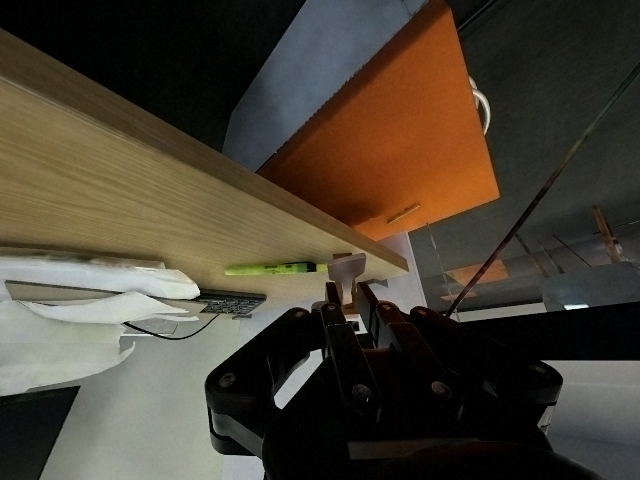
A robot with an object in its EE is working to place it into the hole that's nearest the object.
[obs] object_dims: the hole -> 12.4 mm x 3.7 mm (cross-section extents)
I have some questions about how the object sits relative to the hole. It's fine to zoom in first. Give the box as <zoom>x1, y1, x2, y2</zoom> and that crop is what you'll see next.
<zoom>310, 250, 410, 350</zoom>
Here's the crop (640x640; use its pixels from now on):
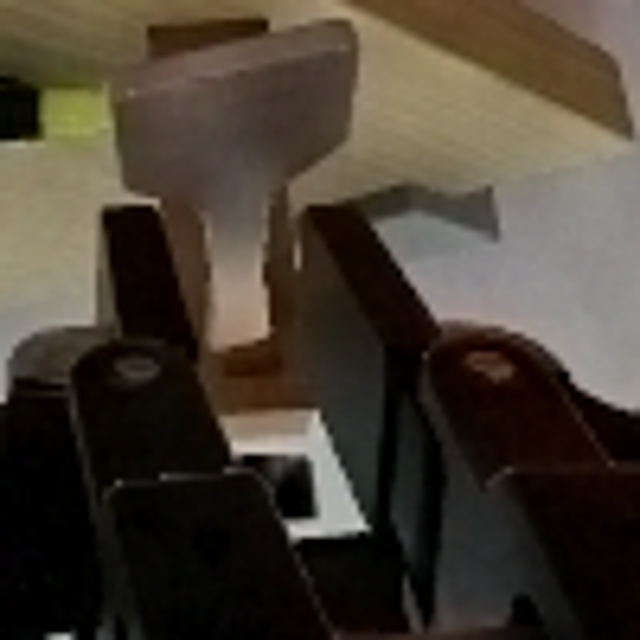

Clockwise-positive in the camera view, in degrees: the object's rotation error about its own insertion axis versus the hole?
-9°

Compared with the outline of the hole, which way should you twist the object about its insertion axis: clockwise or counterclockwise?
Twist it clockwise.

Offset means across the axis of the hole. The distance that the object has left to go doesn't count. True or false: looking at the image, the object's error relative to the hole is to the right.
False

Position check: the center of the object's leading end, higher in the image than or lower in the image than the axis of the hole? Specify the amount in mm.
Higher, 4 mm

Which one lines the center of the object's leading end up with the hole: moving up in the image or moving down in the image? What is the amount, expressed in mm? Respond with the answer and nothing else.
Down, 4 mm

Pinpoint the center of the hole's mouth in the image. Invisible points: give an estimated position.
(250, 366)

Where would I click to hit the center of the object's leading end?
(238, 336)

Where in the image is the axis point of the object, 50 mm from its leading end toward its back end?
(236, 283)

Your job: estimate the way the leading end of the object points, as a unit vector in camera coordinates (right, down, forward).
[0.12, 0.43, 0.89]

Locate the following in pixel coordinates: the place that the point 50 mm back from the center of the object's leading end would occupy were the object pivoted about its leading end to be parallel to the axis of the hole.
(233, 275)

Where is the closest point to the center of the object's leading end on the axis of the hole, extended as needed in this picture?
(249, 359)

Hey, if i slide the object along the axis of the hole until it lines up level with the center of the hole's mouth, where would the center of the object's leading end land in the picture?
(238, 344)
